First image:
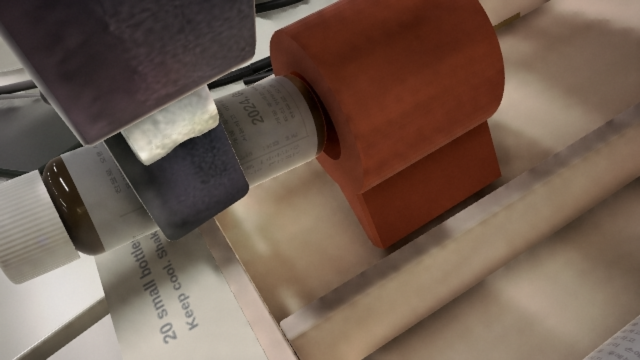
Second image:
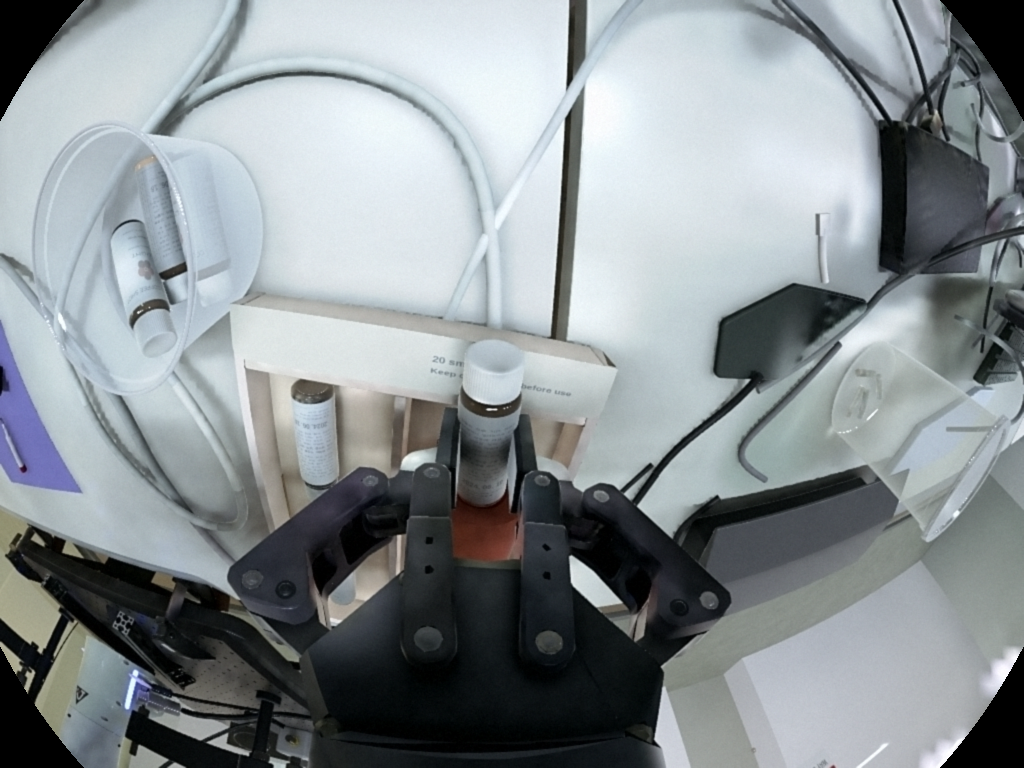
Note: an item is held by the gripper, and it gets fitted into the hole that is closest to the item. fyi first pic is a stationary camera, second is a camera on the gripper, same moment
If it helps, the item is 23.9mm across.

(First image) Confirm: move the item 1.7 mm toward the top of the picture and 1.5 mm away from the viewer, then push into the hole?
Not yet. That move goes the wrong way. Swing the item's back end 5° toward the bottom of the picture and 11° away from the viewer, pivoting on its leading end. Move the item 1.7 mm toward the bottom of the picture and 1.5 mm away from the viewer. Then guide it straight in.
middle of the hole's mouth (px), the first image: (313, 116)
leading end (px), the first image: (304, 114)
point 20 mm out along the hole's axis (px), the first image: (249, 150)
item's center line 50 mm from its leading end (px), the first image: (123, 188)
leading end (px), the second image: (480, 488)
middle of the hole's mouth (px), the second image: (479, 488)
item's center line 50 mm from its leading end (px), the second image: (488, 413)
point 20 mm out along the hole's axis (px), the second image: (486, 457)
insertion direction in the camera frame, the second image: [-0.21, 0.86, 0.46]
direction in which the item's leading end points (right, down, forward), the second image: [-0.12, 0.77, 0.63]
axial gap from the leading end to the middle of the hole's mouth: 2.5 mm
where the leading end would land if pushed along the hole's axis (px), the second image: (479, 491)
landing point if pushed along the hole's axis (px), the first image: (312, 110)
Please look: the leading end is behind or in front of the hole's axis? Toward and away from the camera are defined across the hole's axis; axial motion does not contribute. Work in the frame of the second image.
in front
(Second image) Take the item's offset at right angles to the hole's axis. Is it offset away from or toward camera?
Toward
